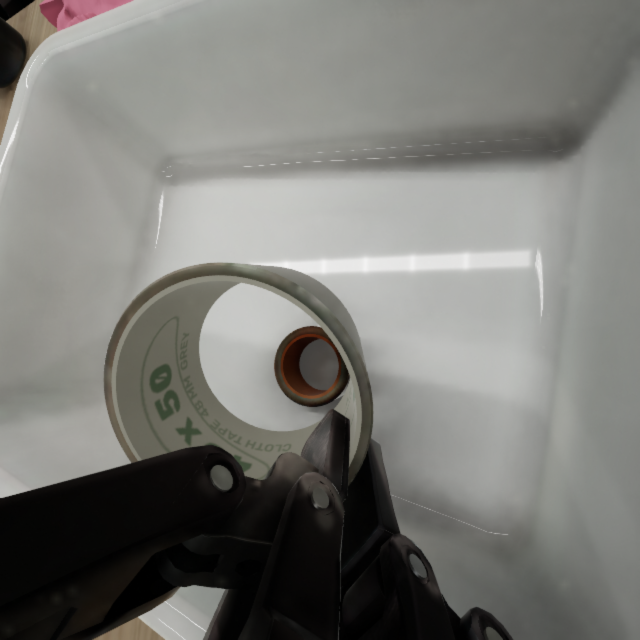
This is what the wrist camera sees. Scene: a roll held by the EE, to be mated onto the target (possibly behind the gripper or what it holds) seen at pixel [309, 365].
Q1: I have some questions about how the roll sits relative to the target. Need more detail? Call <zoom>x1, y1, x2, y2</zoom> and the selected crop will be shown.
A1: <zoom>190, 270, 460, 540</zoom>
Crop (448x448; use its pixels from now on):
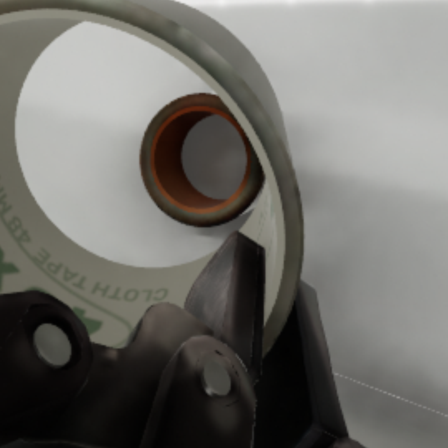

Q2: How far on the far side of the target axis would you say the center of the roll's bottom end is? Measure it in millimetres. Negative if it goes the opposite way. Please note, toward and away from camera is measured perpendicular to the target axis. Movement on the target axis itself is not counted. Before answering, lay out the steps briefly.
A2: Leading end at [139, 146], target at [198, 158]
Gap along the axis ≈ 31.5 mm
Pushed straight on, it lands at [183, 145]
Its miss has a component of 14.6 px farther from the camera
Scale that way ≈ 2.59 px/mm
Offset = 14.6 / 2.59 = 5.6 mm
Answer: 5.6

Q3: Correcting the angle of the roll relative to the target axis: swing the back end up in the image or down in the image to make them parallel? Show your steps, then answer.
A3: Leading end at [139, 146]
30 mm back along its center line: [103, 190]
If it were straight, that would be at [72, 148]
The difference has a component of 43.6 px down in the image
At about 4.51 px/mm, that's 43.6 / 4.51 = 9.7 mm
Its back end leans asin(9.7 / 30) = 19° that way, so its leading end points up in the image
Answer: up

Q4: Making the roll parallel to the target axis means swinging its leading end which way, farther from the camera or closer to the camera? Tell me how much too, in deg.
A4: closer, 13°
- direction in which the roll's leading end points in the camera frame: [0.09, -0.18, 0.98]
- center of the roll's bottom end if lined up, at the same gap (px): [157, 162]
